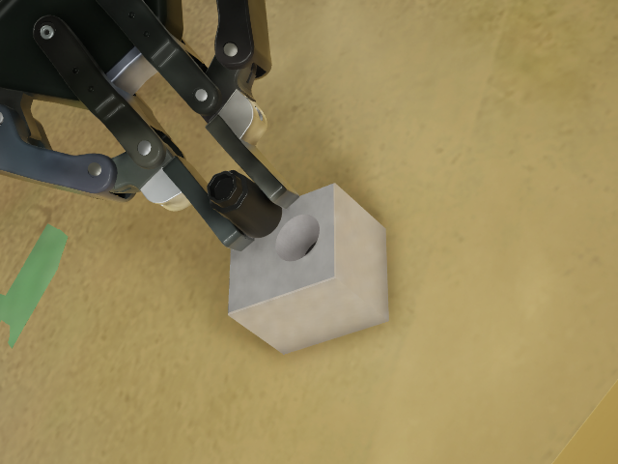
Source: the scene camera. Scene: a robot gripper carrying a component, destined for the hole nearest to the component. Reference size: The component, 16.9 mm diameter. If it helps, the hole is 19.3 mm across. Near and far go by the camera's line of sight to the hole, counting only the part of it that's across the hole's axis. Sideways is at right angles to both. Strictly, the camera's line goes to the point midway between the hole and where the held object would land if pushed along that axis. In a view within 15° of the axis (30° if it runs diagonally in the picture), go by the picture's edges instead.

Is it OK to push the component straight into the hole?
No. Swing the component's tail end 13.7 deg away from the camera, pivoting on its leading end. Move the component 2 mm up in the image. Then slide it straight in.
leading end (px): (261, 215)
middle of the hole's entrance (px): (297, 237)
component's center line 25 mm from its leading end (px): (227, 191)
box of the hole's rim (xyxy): [275, 214, 319, 261]
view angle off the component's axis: 34.4 deg
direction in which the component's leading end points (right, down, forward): [0.43, 0.32, 0.84]
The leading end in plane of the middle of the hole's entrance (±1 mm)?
no
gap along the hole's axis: 20 mm
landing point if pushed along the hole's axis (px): (293, 242)
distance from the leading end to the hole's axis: 2 mm
